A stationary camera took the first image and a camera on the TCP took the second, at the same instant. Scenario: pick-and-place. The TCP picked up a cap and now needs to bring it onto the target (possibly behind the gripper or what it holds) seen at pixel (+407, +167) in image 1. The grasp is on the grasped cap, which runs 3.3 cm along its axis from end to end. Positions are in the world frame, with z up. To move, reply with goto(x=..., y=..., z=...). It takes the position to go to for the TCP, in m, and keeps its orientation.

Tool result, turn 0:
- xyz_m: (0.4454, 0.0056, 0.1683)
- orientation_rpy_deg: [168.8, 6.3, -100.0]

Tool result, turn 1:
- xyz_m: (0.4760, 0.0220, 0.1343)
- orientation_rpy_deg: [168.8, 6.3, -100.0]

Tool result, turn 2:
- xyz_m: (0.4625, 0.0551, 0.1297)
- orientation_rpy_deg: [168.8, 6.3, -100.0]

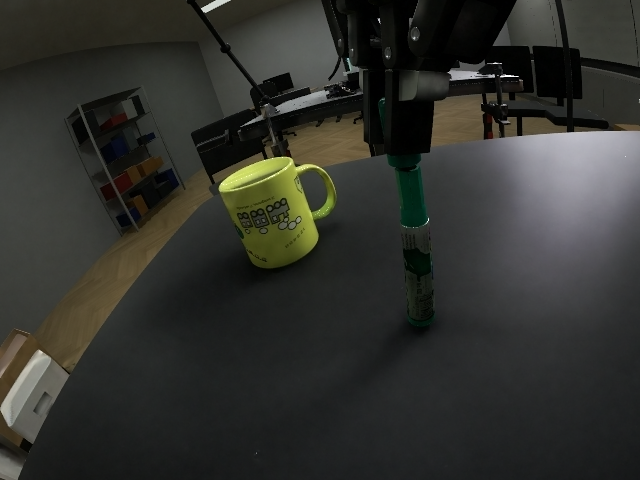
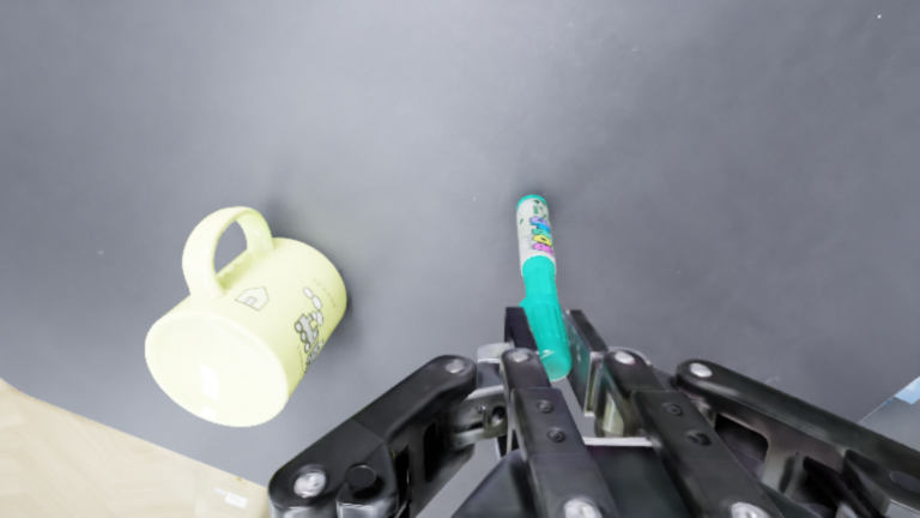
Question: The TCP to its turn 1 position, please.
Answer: goto(x=0.4760, y=0.0220, z=0.1343)
